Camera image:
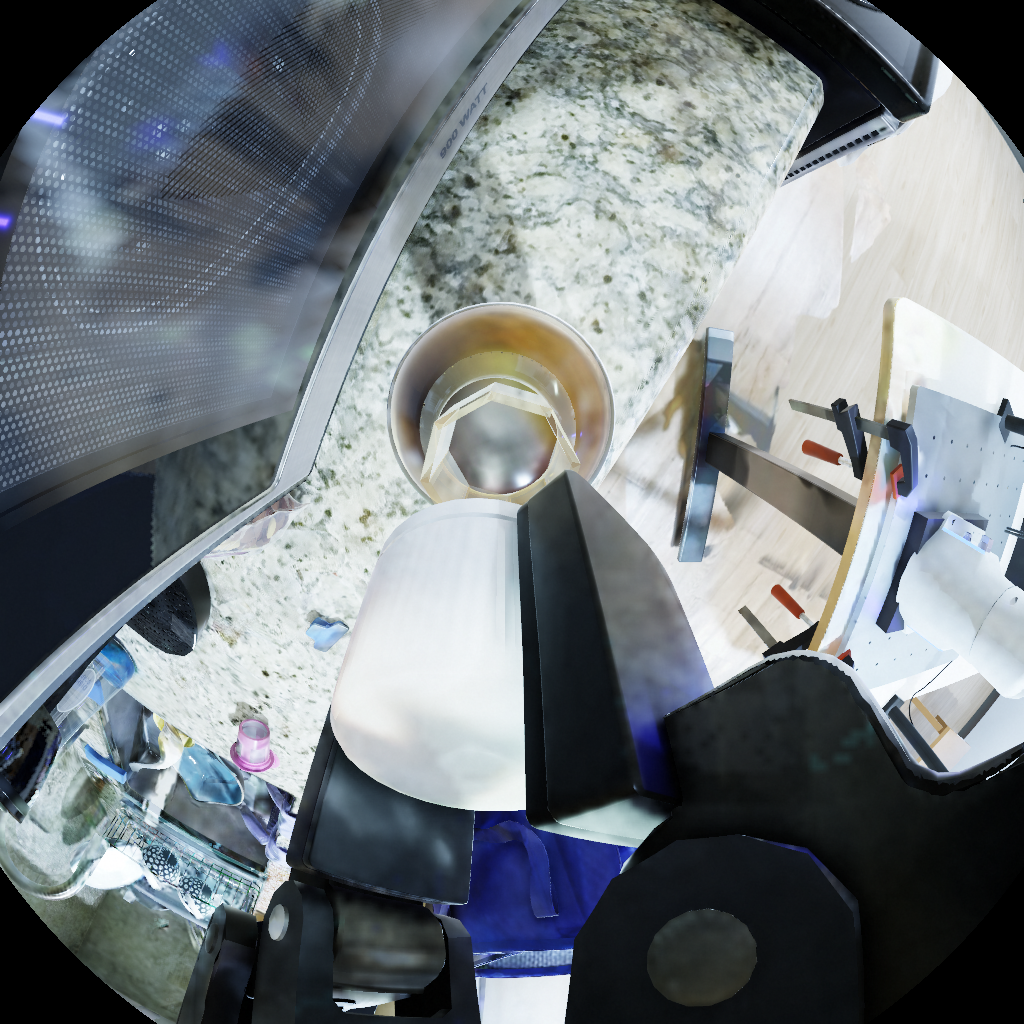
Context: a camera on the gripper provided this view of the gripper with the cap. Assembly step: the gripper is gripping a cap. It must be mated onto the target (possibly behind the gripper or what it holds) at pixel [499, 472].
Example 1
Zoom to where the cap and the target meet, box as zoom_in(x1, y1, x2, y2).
zoom_in(190, 300, 760, 870)
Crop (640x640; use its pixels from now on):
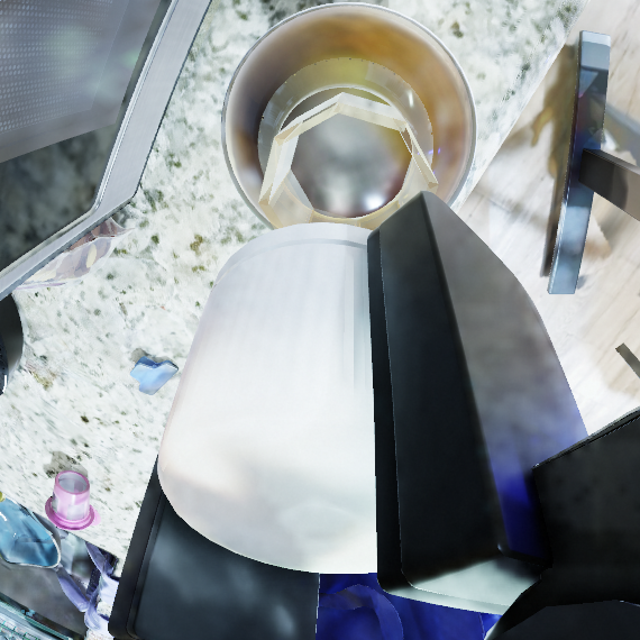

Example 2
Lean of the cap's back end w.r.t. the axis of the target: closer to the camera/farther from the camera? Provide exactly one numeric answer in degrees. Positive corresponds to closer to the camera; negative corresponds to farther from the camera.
-9.0

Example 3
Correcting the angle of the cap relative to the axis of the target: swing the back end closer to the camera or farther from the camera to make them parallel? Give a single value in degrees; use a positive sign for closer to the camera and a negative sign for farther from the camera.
+9.0

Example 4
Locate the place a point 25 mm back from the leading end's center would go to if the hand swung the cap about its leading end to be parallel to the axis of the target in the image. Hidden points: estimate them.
[313, 493]

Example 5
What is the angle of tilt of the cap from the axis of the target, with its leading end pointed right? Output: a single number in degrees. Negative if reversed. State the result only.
+0.3

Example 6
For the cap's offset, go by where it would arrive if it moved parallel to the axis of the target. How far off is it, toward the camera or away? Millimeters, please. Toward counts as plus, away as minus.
-13.7 mm

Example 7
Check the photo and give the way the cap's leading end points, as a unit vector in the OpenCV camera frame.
[0.02, -0.49, 0.87]

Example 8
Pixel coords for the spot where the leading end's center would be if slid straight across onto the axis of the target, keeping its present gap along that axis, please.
[344, 227]

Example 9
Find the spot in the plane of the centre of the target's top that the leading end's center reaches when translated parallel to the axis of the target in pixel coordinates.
[335, 282]

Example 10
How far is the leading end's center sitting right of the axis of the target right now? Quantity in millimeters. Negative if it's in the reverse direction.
-0.5

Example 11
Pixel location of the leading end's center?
[329, 332]

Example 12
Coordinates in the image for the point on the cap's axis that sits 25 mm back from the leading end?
[310, 517]

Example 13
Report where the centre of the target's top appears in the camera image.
[348, 194]
